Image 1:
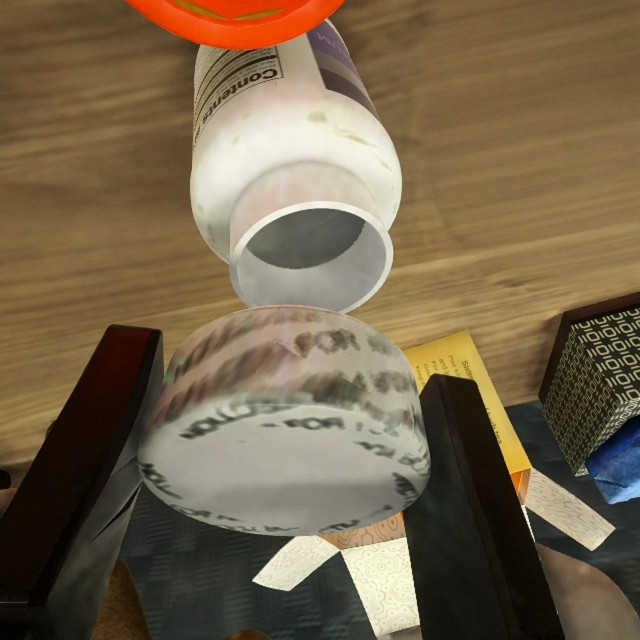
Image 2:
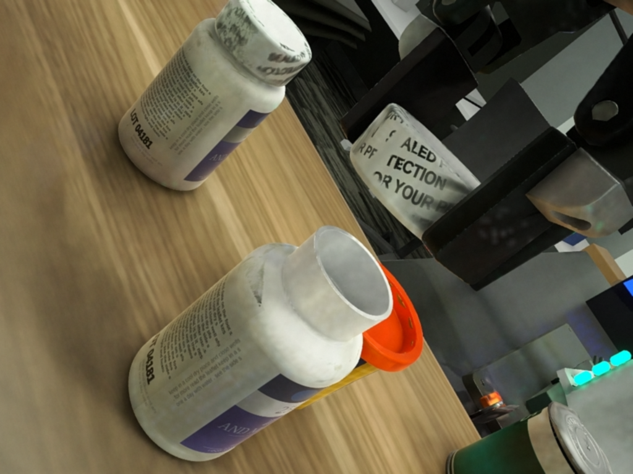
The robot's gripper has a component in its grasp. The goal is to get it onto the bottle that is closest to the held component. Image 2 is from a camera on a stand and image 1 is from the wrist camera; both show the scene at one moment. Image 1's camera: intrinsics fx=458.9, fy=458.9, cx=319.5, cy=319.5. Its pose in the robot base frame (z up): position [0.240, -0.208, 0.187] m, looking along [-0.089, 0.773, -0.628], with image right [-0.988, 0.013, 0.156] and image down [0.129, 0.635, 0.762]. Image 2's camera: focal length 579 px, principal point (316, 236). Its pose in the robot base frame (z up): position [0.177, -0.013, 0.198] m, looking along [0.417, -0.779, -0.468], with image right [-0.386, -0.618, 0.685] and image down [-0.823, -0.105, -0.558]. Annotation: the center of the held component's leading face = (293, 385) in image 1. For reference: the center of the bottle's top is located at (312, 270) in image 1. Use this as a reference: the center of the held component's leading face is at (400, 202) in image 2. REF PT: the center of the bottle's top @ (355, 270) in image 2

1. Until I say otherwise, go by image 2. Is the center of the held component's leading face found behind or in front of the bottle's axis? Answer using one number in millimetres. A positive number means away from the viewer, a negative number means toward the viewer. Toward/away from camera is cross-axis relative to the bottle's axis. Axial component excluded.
-0.1
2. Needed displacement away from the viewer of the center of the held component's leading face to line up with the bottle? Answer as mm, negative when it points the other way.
0.1
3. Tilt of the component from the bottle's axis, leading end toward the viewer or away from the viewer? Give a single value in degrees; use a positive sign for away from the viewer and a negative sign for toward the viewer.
-9
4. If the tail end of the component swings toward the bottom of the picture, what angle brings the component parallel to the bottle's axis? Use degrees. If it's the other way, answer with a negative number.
7
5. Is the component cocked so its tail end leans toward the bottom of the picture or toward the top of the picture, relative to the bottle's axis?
Up
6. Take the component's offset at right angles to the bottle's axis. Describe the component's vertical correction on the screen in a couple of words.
Move it down
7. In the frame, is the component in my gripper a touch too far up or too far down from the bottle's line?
up
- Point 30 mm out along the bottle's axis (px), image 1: (342, 411)
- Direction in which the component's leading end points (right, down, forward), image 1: [0.02, -0.71, 0.71]
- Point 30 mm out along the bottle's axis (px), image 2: (439, 208)
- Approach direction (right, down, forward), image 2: [-0.68, 0.56, 0.47]
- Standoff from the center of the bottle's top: 22.6 mm
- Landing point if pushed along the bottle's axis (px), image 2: (339, 250)
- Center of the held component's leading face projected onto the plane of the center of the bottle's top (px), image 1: (279, 286)
